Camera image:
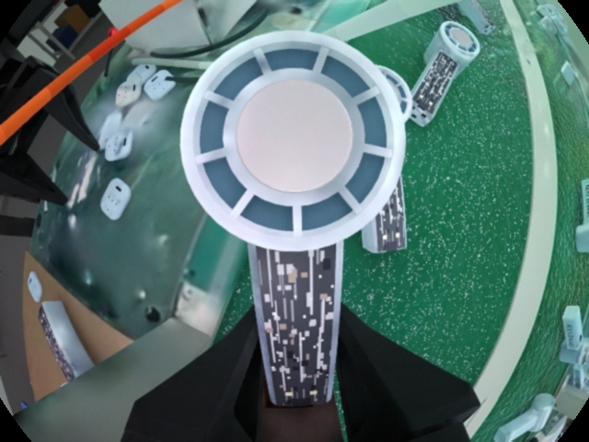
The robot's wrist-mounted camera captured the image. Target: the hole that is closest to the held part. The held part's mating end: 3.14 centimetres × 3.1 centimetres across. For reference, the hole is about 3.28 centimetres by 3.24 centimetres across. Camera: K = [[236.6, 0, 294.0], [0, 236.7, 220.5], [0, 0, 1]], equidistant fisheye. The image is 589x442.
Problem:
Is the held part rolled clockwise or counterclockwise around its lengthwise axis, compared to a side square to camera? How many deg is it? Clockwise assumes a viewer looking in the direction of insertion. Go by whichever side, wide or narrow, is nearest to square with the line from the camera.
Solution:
counterclockwise, 1°

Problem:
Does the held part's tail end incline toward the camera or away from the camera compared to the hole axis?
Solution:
toward

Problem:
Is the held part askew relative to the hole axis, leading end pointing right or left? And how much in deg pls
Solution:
right, 1°

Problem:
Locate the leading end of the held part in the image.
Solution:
[300, 383]

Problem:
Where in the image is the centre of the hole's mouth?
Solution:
[287, 385]

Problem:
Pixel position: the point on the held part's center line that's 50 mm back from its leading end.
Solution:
[297, 312]

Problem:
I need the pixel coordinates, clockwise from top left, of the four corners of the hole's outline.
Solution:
[260, 365], [314, 364], [320, 406], [256, 408]

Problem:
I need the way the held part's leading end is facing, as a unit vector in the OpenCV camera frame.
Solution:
[0.03, 0.97, 0.24]

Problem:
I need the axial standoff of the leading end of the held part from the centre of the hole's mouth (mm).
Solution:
4.5 mm

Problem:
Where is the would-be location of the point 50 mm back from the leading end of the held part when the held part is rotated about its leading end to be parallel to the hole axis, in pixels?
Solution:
[300, 310]
